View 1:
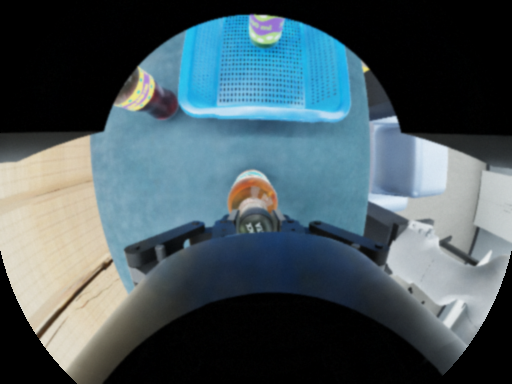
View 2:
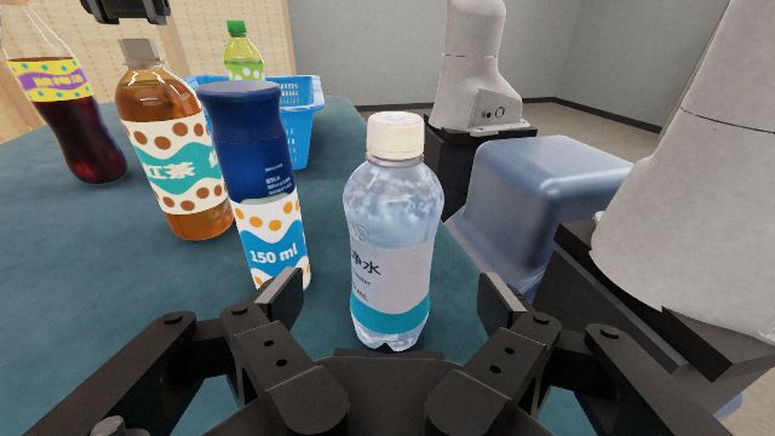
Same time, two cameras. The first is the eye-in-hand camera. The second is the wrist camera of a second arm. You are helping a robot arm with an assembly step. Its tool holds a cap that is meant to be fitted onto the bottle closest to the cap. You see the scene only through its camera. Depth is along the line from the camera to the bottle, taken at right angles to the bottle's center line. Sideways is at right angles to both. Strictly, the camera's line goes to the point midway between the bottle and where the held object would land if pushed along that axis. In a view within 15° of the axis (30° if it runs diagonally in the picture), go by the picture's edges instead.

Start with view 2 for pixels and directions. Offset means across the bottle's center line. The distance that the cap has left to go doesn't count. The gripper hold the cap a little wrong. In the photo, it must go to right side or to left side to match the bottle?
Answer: Left side

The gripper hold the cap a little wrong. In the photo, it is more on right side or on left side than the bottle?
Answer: Right side

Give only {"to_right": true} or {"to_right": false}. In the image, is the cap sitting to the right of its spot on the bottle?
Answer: {"to_right": true}
